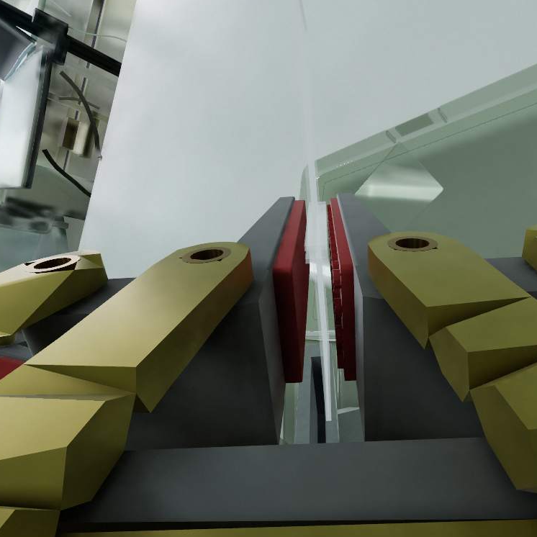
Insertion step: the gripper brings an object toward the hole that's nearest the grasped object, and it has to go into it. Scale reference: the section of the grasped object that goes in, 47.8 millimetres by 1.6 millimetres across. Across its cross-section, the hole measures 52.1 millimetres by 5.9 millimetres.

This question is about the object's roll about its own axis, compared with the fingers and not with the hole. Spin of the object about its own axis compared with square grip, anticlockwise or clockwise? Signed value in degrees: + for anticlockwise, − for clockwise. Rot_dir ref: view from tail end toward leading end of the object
-1
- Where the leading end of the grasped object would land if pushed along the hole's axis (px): [331, 413]
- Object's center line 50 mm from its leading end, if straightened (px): [315, 242]
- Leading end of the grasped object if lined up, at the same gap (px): [312, 354]
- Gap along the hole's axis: 20.1 mm
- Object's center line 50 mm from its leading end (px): [318, 243]
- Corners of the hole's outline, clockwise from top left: [311, 357], [323, 356], [326, 445], [309, 446]
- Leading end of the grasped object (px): [327, 371]
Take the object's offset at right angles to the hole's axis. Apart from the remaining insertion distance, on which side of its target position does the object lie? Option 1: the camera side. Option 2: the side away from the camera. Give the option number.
1
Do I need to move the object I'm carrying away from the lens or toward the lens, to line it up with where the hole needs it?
I need to move it away from the lens.
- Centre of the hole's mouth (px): [317, 394]
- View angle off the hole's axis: 49 degrees
